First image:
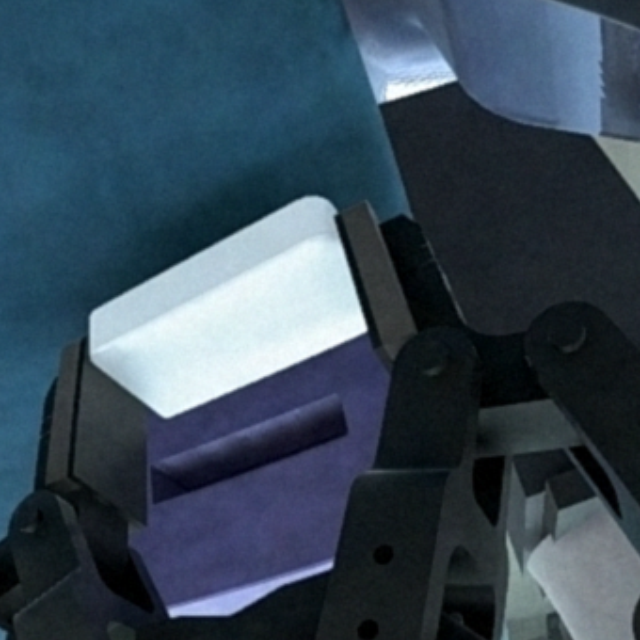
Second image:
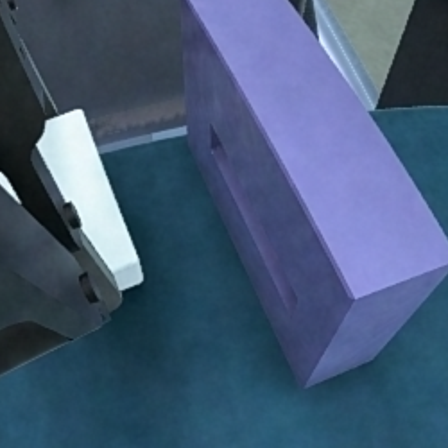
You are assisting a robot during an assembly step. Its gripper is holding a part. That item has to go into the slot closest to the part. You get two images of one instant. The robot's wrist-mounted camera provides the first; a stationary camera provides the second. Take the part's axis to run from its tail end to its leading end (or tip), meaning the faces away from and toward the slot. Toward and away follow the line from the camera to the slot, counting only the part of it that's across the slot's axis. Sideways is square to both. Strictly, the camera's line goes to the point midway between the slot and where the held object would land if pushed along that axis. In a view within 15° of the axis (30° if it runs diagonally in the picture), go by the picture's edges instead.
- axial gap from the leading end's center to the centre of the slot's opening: 31.2 mm
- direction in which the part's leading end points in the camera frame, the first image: [0.43, 0.59, 0.68]

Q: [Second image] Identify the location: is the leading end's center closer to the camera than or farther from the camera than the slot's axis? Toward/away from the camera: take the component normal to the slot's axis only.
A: farther

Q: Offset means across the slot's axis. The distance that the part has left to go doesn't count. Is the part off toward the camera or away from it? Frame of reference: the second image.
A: away
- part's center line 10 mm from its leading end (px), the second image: [75, 201]
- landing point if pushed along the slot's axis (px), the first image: [325, 413]
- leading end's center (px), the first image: [270, 352]

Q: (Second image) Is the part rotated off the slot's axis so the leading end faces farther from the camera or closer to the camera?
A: farther
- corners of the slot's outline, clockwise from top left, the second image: [210, 121], [298, 299], [291, 319], [210, 150]
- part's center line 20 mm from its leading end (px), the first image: [224, 304]
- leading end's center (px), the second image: [109, 188]
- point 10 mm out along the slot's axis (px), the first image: [224, 435]
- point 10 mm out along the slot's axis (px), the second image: [213, 227]
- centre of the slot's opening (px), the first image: [243, 451]
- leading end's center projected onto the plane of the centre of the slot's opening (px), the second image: [216, 152]
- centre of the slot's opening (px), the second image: [249, 215]

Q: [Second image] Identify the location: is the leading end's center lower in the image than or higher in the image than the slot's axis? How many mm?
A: 19.0 mm higher
